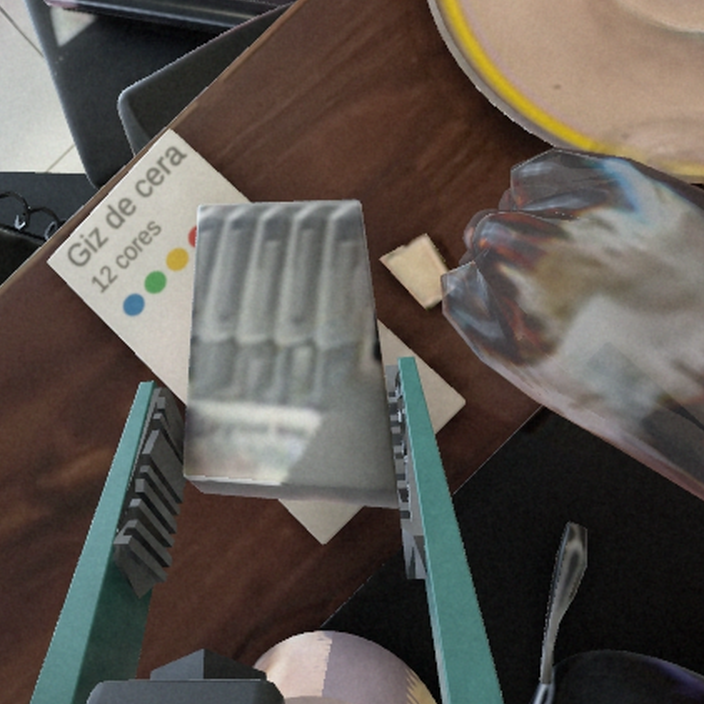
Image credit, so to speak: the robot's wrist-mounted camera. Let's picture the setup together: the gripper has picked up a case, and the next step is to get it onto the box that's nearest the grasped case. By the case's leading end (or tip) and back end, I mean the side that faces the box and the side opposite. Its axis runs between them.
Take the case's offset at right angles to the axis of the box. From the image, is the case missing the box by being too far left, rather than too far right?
No

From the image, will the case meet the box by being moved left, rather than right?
Yes

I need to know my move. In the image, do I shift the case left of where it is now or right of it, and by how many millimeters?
Left of it, 30.4 mm

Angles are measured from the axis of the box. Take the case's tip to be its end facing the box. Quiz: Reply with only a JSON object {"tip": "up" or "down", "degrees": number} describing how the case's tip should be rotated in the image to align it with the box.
{"tip": "up", "degrees": 21}

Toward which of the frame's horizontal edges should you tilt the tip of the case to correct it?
Toward the top edge

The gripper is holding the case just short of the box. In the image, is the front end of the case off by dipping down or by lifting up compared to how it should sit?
down

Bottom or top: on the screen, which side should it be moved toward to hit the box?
top

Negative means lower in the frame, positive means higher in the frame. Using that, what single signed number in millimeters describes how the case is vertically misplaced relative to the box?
-12.5 mm
